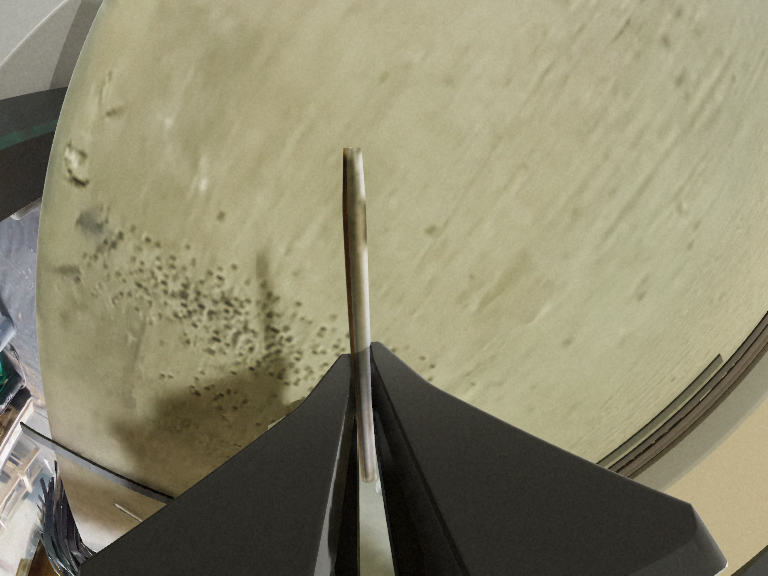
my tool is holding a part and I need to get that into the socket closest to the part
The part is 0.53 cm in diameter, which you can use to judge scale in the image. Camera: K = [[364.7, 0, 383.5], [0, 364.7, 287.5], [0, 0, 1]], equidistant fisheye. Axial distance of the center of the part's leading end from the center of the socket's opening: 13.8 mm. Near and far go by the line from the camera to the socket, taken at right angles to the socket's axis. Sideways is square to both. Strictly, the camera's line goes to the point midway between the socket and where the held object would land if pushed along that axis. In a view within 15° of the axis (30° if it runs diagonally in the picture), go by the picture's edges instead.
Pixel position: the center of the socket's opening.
x=388, y=485

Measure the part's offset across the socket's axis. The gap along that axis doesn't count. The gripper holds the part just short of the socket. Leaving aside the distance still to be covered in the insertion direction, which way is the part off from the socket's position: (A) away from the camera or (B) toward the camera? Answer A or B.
B

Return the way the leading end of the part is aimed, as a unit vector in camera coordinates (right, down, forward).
[0.01, 0.91, 0.41]

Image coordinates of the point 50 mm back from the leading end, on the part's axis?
x=360, y=351

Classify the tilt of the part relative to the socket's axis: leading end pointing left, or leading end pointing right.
left

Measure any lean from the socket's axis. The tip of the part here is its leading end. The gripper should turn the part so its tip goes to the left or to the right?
So the tip goes to the right.

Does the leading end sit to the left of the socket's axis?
yes

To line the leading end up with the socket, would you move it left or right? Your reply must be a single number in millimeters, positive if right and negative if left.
+4.5

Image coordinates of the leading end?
x=368, y=478

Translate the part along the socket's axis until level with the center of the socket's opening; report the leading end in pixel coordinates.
x=379, y=495

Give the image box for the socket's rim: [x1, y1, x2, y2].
[375, 474, 401, 497]

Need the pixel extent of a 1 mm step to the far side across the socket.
2.4

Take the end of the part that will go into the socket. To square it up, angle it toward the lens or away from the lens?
Away from the lens
